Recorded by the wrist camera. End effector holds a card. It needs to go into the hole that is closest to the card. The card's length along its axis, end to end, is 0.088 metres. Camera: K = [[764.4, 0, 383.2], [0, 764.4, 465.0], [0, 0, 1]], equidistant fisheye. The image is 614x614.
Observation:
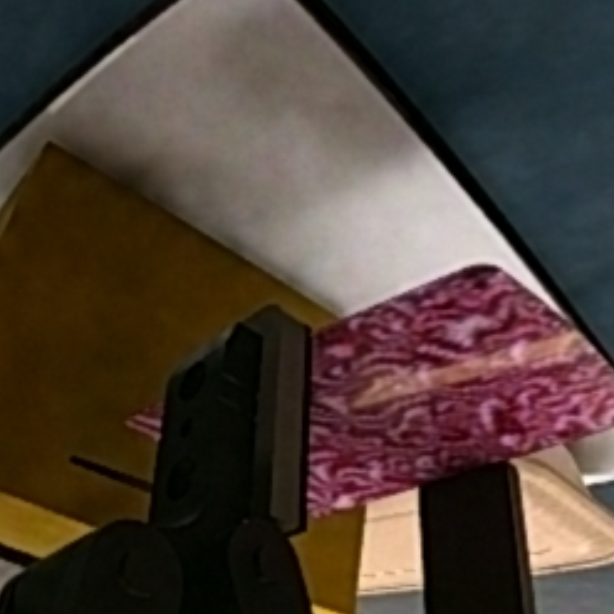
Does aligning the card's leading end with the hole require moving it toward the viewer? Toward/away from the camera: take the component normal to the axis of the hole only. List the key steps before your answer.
Leading end at [224, 473], hole at [170, 495]
Gap along the axis ≈ 28.8 mm
Pushed straight in, it lands at [161, 498]
Its miss has a component of 9.5 px toward the viewer
Scale that way ≈ 3.28 px/mm
Offset = 9.5 / 3.28 = 2.9 mm
So: No
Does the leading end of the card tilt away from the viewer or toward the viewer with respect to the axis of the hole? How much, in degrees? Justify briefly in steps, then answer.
If it were straight, the card would be seen about 37° from end-on
It's seen about 42° from end-on
Its back end leans 42 - 37 = 5° away from the viewer, so its leading end points toward the viewer
So: Toward, 5°
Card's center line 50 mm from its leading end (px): [398, 408]
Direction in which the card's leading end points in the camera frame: [-0.77, 0.24, 0.59]
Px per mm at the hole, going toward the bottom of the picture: 3.9
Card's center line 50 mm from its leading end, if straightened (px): [383, 409]
